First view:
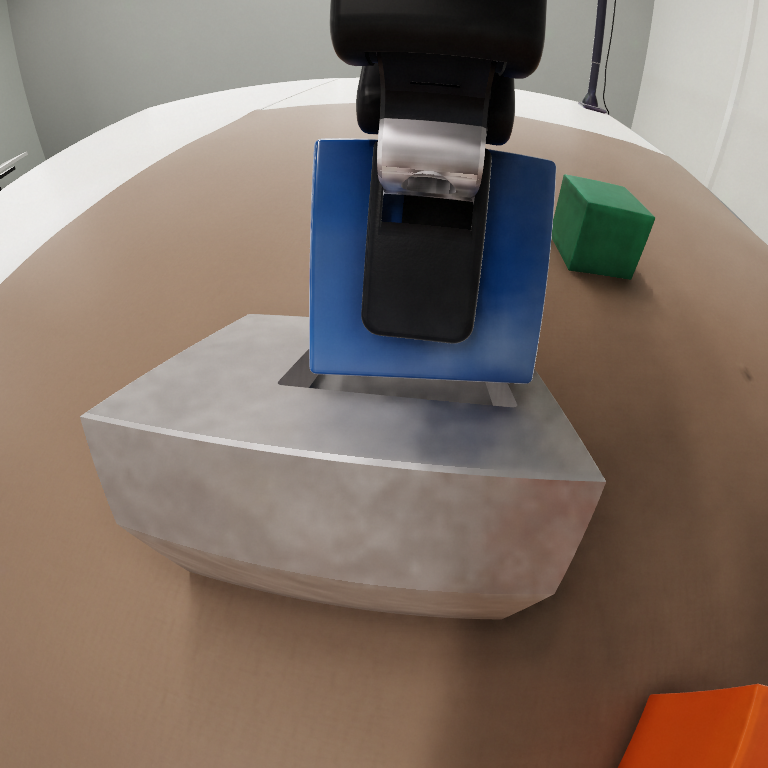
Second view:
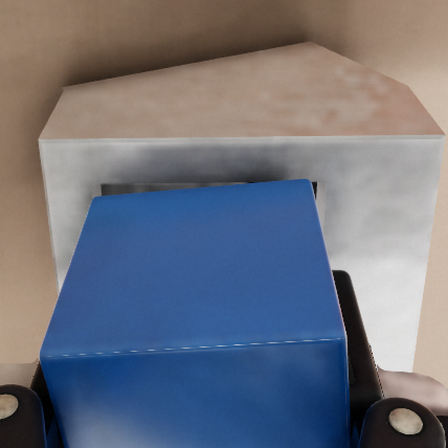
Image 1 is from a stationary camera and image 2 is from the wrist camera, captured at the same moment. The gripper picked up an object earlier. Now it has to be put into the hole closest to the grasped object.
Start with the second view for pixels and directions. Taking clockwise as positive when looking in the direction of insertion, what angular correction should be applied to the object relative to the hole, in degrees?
6°
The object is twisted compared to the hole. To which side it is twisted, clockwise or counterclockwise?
Counterclockwise
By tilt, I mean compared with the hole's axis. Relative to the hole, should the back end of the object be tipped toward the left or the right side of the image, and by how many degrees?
Toward the right side, 2 degrees
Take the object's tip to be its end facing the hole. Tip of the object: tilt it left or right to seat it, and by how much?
Left by 2°
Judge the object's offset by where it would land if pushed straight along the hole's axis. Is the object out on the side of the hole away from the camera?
No
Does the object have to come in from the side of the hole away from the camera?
No
